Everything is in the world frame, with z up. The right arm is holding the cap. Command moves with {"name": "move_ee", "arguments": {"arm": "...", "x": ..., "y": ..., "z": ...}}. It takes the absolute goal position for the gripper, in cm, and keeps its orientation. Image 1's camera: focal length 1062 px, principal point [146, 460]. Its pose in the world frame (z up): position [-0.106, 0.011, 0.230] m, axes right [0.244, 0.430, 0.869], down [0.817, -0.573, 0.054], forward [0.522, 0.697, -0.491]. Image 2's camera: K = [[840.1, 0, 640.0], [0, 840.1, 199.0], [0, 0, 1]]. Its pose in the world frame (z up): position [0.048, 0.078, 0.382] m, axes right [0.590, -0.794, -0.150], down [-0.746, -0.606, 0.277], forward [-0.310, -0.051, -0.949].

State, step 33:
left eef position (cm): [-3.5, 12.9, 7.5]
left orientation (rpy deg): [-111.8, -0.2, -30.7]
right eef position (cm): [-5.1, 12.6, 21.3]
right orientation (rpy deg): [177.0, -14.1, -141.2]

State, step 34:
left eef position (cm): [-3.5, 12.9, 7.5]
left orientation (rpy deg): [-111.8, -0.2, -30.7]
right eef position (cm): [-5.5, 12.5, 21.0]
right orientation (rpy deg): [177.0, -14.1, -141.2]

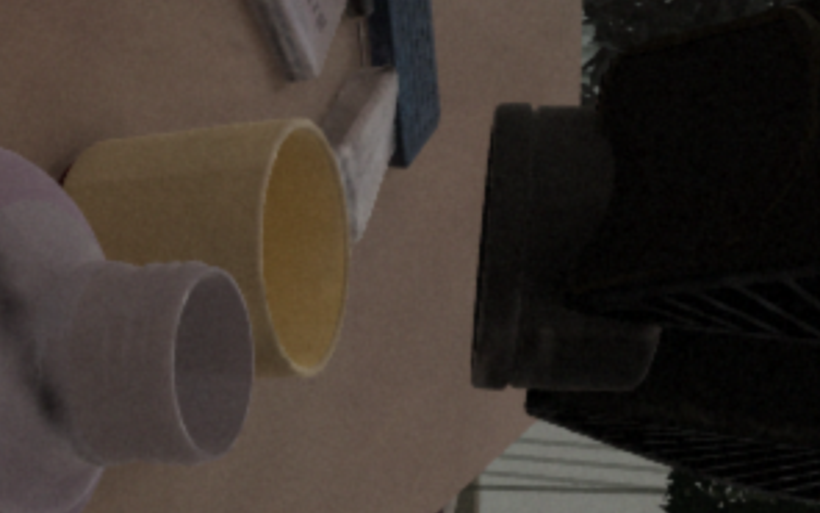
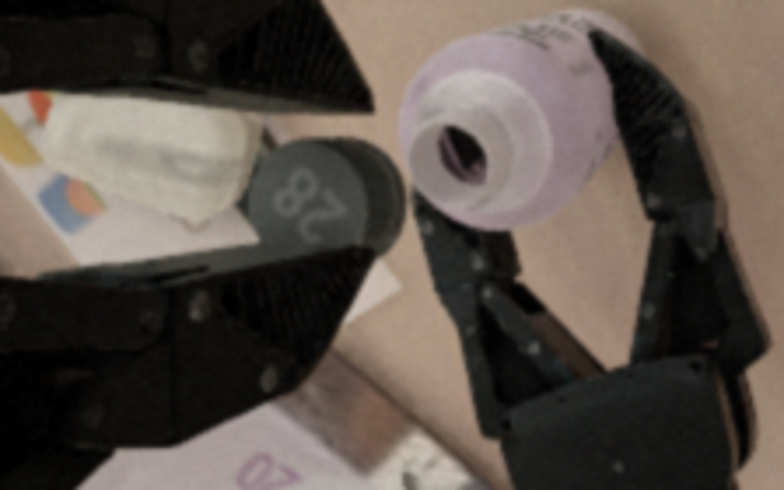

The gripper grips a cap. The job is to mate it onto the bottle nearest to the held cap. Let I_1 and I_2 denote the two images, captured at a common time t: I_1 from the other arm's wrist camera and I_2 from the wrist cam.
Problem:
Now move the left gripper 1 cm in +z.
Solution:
{"name": "move_ee", "arguments": {"arm": "left", "x": -3.5, "y": 12.9, "z": 8.5}}
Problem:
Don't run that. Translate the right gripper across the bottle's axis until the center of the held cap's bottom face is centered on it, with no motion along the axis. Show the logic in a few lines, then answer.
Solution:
Now at [-5.5, 12.5, 21.0]
Move by [1.0, -0.9, 0.0]
x: -5.5 + 1.0 = -4.5
y: 12.5 - 0.9 = 11.6
z: 21.0 + 0.0 = 21.0
So: {"name": "move_ee", "arguments": {"arm": "right", "x": -4.5, "y": 11.6, "z": 21.0}}
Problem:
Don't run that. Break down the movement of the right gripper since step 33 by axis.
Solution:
[-0.4, -0.1, -0.3]
